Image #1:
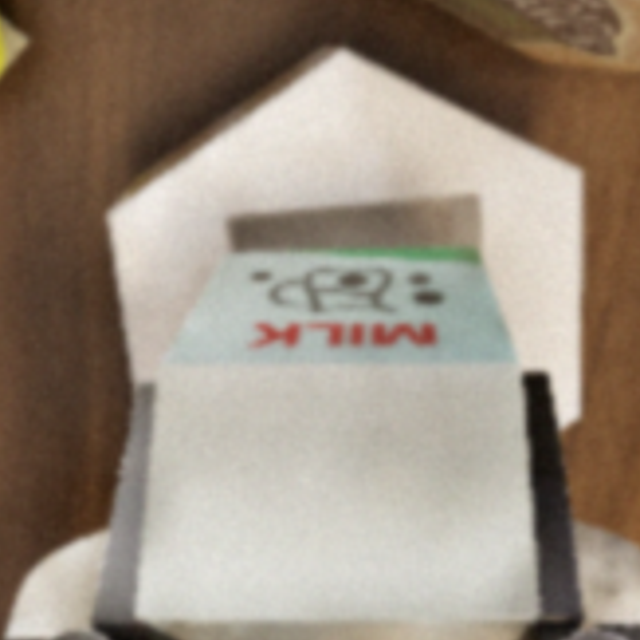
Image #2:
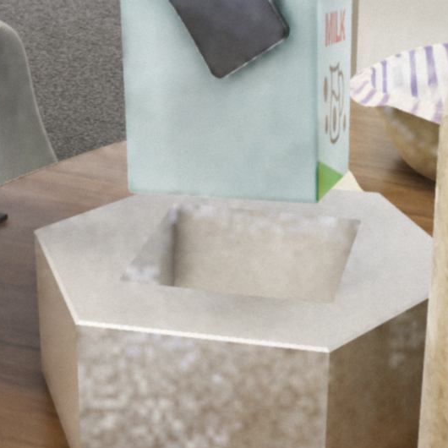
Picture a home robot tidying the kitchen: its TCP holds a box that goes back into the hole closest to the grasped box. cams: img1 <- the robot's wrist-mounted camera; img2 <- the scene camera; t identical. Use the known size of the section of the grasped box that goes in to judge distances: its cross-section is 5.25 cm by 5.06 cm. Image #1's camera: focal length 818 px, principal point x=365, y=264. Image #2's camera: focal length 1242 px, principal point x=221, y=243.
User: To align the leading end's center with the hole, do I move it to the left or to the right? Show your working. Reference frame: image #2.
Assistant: Leading end at x=243, y=186, hole at x=246, y=248
Gap along the axis ≈ 16.8 mm
Pushed straight in, it lands at x=242, y=242
Its miss has a component of 3.8 px to the left
Scale that way ≈ 3.62 px/mm
Offset = 3.8 / 3.62 = 1.0 mm
So: right
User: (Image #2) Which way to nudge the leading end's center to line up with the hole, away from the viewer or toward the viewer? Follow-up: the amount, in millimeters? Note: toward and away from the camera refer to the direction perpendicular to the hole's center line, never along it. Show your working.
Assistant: Image #2: leading end at x=243, y=186, hole at x=246, y=248
Image #1: leading end at x=355, y=360, hole at x=362, y=323
Let g be the gap along the axis, d the offset away from image #2's camera, and s the offset to the right in image #2
s ≈ -1.1 mm
In image #2 it looks 17.1 mm out along the axis: 0.92 g + 0.4 d = 17.1
In image #1 it looks -4.5 mm across the axis (right is positive): -0.99 d + 0.11 s = -4.5
Solving: g = 16.7 mm, d = 4.4 mm
So: toward, 4.4 mm
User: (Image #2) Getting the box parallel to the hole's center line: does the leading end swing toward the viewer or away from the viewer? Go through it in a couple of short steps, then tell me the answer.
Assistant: If it were straight, the box would be seen about 70° from end-on
It's seen about 80° from end-on
Its tail end leans 80 - 70 = 10° away from the viewer, so its leading end points toward the viewer
So: away
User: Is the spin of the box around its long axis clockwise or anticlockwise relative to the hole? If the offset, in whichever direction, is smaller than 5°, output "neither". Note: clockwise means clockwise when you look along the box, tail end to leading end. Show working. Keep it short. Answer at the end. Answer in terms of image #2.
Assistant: Across its leading end, its midline runs from x=155, y=182 to x=334, y=189
Matched to the hole, that would run from x=154, y=183 to x=334, y=189
So it's rolled about 1° clockwise
So: neither
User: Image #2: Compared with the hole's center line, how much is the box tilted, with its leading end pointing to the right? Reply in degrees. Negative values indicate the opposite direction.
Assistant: 1
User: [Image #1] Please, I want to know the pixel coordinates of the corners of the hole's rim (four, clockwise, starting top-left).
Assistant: x=222, y=216, x=480, y=192, x=486, y=418, x=249, y=449
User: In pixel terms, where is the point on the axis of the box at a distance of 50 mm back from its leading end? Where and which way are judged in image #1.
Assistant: x=342, y=501
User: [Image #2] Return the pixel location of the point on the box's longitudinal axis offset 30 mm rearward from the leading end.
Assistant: x=242, y=75
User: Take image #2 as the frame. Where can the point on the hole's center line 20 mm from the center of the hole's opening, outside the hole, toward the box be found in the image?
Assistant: x=247, y=180
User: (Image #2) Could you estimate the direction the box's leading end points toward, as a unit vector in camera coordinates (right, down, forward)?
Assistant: [0.01, 0.98, 0.22]
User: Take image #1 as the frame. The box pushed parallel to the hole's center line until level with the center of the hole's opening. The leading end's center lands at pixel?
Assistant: x=345, y=333
